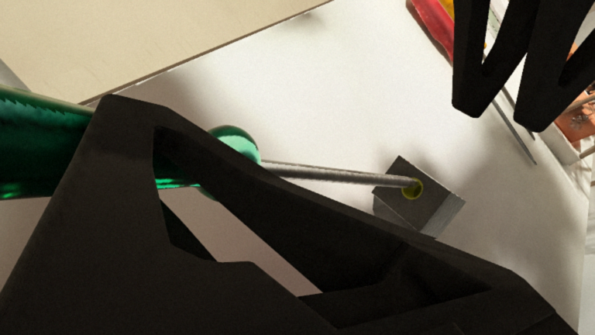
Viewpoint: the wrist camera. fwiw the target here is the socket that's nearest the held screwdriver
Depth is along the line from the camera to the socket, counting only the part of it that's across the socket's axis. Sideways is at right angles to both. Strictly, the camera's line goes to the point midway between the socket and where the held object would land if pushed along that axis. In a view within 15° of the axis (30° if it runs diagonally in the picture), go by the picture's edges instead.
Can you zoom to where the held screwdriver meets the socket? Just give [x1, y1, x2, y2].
[370, 140, 470, 240]
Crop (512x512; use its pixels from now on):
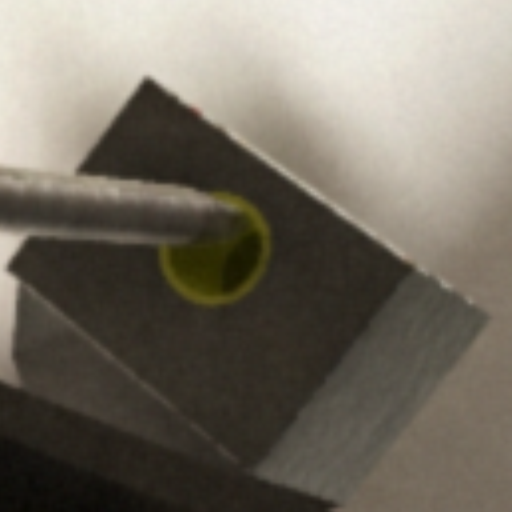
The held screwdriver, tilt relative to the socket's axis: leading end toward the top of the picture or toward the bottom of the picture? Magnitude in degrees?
10° up
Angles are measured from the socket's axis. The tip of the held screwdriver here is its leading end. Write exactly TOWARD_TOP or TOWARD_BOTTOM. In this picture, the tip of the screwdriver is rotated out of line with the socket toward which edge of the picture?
TOWARD_TOP
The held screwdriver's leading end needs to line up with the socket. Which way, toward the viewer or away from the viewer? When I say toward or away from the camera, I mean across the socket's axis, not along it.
away
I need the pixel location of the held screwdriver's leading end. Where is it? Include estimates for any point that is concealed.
(246, 223)
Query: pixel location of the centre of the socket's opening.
(214, 248)
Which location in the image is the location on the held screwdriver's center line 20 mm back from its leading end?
(158, 214)
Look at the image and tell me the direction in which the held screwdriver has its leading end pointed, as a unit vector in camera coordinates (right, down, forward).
[0.63, 0.07, 0.77]
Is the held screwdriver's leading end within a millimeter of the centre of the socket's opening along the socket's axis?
yes
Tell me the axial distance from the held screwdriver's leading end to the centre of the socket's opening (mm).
1
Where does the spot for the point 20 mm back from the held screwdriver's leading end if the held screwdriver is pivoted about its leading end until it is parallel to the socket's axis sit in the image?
(168, 176)
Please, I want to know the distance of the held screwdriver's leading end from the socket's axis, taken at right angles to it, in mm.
4
